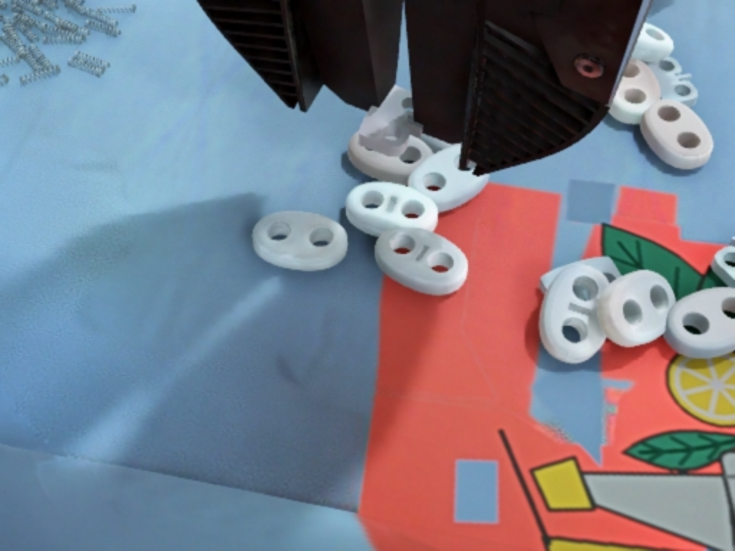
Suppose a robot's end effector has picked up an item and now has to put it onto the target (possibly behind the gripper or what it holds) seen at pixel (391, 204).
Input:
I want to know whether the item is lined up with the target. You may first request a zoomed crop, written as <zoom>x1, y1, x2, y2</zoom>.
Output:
<zoom>290, 90, 490, 290</zoom>
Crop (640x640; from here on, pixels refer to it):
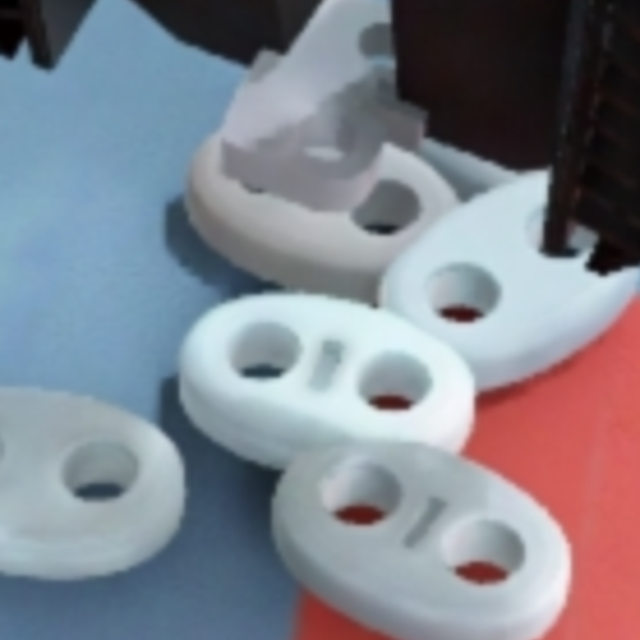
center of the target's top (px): (326, 366)
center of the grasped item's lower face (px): (337, 117)
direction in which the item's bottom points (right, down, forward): [-0.08, 0.60, 0.79]
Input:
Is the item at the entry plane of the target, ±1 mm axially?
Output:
no
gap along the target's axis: 2.6 cm
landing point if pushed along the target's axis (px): (331, 365)
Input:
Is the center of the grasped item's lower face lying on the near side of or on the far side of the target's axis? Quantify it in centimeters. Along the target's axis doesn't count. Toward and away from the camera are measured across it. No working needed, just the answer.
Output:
0.0 cm
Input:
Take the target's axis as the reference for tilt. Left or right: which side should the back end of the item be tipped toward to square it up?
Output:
Left
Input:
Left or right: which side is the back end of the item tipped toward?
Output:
Right
